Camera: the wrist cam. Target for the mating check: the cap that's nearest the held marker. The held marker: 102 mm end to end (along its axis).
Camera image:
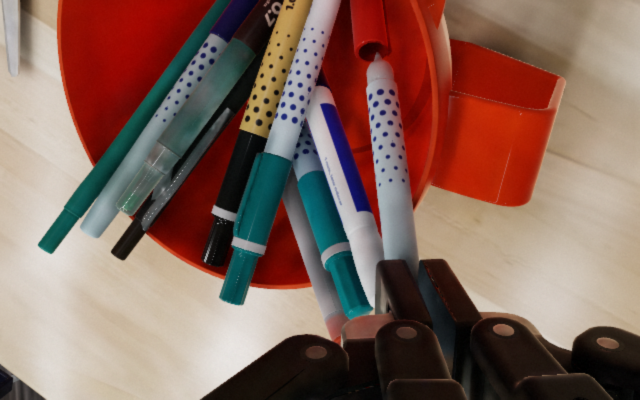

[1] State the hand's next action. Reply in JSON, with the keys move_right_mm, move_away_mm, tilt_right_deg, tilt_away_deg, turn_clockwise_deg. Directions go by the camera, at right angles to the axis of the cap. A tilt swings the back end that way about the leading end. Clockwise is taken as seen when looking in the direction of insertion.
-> {"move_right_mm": -1.7, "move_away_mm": 0.2, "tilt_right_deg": 0, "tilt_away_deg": 0, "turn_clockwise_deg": 0}
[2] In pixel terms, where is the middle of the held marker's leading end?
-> (377, 52)
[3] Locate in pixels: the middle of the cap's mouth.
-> (372, 51)
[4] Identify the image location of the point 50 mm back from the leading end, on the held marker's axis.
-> (392, 181)
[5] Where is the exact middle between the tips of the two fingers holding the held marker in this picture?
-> (407, 290)
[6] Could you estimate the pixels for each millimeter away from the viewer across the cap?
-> 2.0
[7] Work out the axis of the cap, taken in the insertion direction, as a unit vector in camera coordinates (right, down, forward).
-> [-0.05, -0.88, 0.47]
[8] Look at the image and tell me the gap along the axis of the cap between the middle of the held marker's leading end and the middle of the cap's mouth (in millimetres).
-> 0.9 mm
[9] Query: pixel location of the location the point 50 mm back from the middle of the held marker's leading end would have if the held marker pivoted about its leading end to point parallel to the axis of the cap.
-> (392, 182)
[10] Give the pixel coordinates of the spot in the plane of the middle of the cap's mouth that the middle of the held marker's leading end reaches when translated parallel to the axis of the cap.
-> (377, 50)
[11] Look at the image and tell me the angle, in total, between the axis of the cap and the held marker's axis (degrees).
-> 0.3 deg
